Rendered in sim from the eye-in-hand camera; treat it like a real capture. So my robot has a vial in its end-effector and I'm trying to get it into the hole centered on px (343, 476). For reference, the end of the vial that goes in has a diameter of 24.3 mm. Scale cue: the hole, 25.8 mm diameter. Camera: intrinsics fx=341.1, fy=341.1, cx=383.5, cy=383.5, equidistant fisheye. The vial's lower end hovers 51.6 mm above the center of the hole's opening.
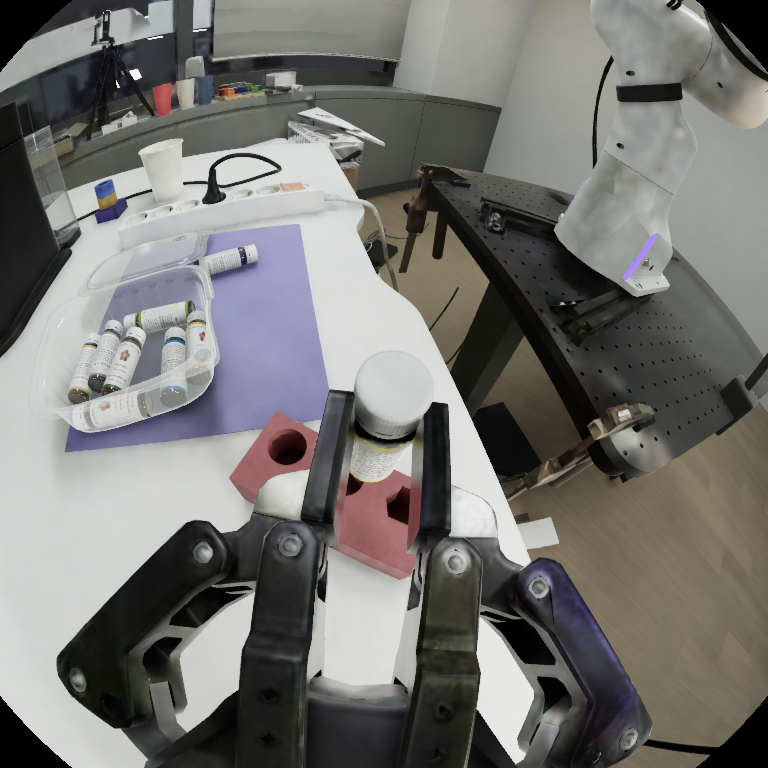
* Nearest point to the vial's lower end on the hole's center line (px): (347, 438)
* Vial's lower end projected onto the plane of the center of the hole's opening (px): (361, 492)
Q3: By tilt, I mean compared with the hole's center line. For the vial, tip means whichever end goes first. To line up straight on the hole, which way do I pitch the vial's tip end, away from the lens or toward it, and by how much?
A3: Toward the lens, 10°
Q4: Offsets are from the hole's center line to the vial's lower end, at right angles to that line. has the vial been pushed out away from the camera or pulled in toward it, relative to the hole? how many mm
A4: pulled in toward the camera, 9 mm
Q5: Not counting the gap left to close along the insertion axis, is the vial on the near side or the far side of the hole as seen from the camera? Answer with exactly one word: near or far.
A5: near
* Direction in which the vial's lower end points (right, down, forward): [-0.12, 0.44, 0.89]
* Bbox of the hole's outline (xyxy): [323, 457, 364, 495]
